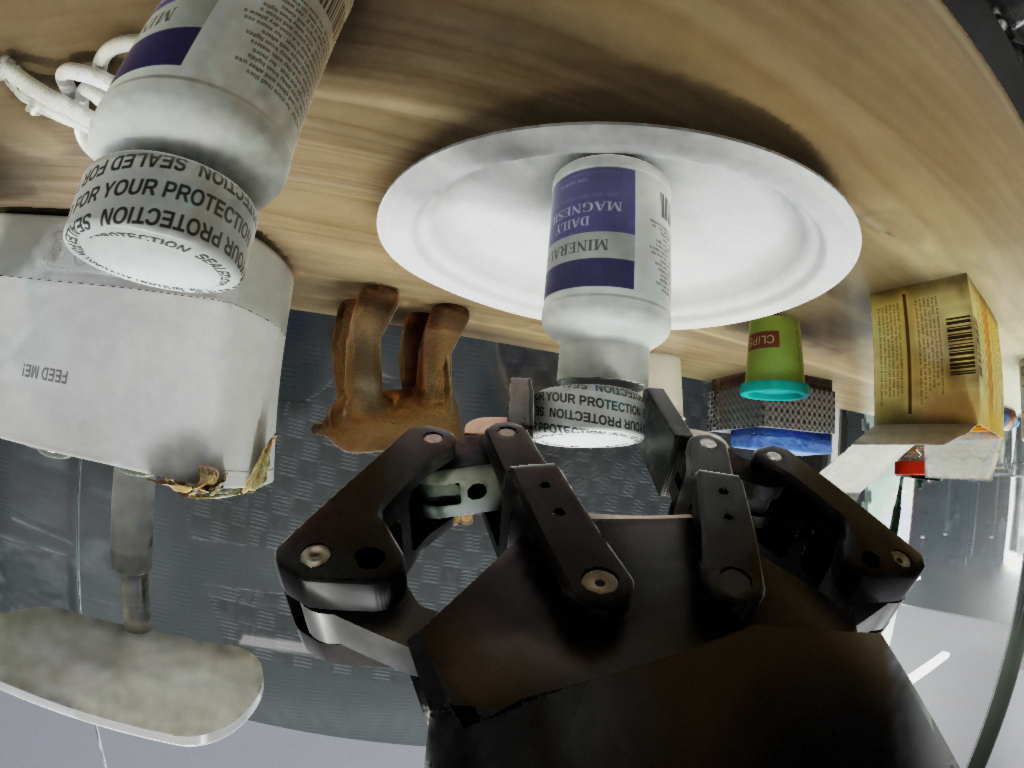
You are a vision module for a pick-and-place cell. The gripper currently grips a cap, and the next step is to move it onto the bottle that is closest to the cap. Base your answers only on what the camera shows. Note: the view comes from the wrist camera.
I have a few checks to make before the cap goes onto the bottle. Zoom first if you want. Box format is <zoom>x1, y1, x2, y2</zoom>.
<zoom>440, 270, 670, 500</zoom>
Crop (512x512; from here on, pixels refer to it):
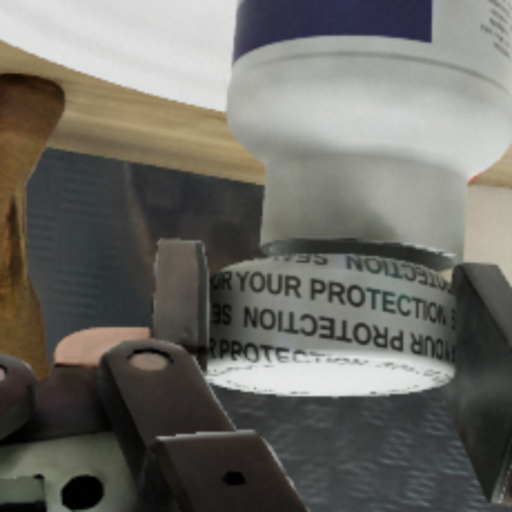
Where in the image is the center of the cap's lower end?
(327, 283)
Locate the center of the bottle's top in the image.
(361, 257)
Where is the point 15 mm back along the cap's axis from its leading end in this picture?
(326, 379)
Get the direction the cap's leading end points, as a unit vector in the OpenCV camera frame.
[0.04, -0.97, 0.25]
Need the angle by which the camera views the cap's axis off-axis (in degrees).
77°
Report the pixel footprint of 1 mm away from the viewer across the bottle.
1.0
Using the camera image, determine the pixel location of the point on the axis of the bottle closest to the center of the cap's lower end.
(359, 285)
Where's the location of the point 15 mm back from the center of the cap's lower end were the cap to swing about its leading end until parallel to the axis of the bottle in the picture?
(319, 379)
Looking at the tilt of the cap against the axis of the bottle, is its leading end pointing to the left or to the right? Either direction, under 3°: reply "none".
Left
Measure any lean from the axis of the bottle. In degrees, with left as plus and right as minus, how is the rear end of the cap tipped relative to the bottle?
-4°
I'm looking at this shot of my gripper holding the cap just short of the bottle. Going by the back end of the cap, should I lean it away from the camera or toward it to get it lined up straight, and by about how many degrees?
Away from the camera, 6°
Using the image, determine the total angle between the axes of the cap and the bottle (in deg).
7°
